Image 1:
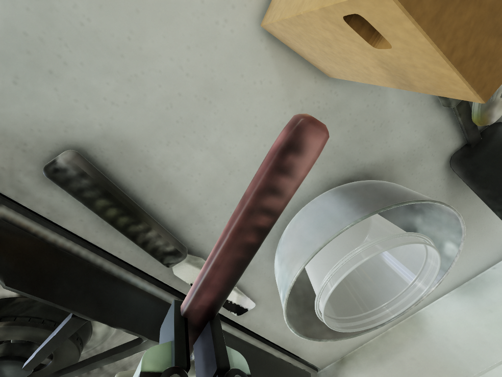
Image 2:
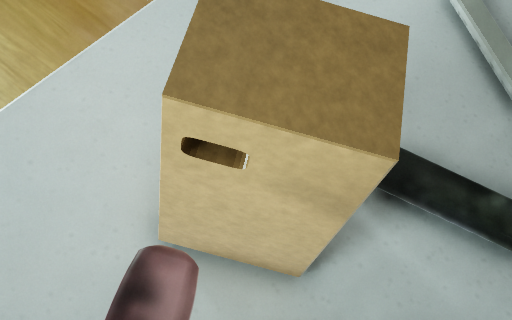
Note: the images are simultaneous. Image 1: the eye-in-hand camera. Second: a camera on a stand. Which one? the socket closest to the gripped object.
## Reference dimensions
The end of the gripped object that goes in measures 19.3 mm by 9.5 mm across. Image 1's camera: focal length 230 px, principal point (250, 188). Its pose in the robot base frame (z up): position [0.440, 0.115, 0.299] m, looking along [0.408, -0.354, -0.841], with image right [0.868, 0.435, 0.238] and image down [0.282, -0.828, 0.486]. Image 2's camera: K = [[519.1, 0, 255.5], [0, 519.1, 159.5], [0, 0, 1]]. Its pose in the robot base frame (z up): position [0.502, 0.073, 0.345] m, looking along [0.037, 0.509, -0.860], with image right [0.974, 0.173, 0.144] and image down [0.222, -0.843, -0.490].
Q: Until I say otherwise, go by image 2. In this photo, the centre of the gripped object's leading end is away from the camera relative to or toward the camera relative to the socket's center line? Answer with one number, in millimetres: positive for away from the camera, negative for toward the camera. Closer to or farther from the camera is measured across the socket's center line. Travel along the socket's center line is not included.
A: -5.1
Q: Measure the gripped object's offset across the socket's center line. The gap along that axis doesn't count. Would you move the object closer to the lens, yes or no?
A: No
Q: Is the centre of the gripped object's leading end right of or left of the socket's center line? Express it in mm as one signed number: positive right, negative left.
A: -3.6
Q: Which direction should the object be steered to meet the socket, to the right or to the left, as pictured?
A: It should be steered to the right.
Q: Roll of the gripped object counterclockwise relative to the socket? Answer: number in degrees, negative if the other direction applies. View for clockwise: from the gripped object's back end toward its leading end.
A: +1.4
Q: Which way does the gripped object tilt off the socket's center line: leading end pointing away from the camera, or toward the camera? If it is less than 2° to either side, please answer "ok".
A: ok
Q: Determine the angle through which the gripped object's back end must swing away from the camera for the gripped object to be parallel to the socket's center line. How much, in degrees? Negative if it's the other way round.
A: +0.4
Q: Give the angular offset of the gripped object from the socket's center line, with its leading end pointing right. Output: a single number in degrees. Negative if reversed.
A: +0.2
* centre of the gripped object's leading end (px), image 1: (315, 118)
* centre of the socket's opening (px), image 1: (367, 32)
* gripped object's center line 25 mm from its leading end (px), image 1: (282, 172)
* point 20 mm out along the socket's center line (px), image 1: (335, 86)
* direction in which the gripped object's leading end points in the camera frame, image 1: [0.47, -0.82, -0.33]
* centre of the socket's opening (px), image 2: (215, 153)
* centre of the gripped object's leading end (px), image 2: (171, 251)
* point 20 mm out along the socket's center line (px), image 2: (197, 213)
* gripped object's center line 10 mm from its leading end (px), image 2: (159, 288)
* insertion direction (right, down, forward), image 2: [0.21, -0.83, 0.51]
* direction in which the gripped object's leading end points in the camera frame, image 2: [0.21, -0.83, 0.52]
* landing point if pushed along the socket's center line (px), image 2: (205, 141)
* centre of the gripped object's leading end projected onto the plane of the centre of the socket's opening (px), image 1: (372, 26)
